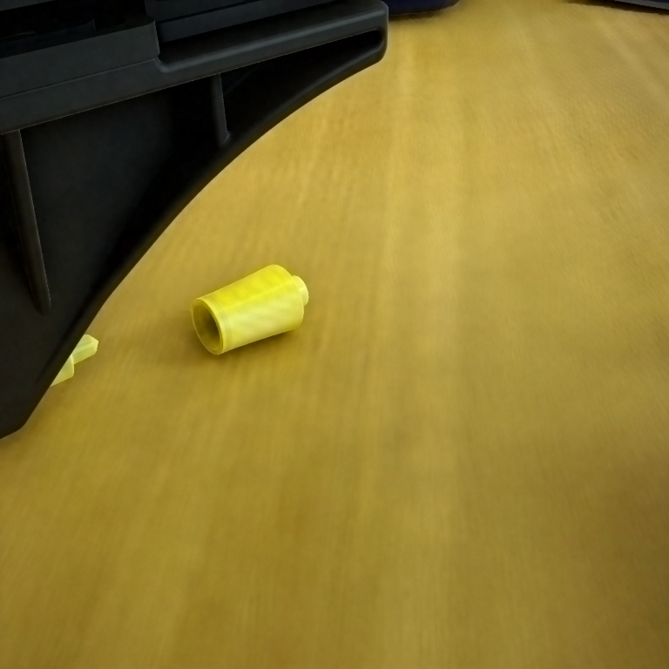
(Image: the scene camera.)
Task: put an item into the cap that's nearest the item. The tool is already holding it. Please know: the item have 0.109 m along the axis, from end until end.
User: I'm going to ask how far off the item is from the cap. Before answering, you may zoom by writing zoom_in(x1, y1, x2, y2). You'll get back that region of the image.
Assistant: zoom_in(10, 240, 250, 480)
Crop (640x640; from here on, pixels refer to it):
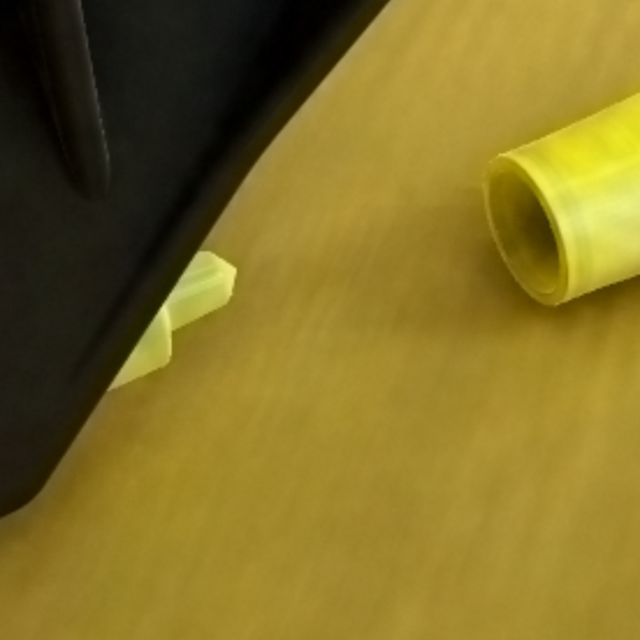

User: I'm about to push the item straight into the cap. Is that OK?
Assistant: Not yet. Move the item 6.6 mm down in the image and 4.7 mm toward the camera. Then slide it straight in.

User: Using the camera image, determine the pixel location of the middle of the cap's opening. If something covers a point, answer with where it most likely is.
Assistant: (524, 231)

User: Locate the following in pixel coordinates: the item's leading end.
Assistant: (236, 269)

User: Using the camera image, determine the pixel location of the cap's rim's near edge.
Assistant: (549, 222)

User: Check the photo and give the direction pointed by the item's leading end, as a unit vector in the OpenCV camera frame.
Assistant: [0.76, -0.35, 0.56]

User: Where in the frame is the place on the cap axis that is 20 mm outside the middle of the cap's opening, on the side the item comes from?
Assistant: (336, 307)

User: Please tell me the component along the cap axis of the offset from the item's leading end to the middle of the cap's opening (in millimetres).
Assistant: 25.7 mm

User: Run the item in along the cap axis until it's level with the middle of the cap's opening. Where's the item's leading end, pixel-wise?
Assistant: (481, 176)
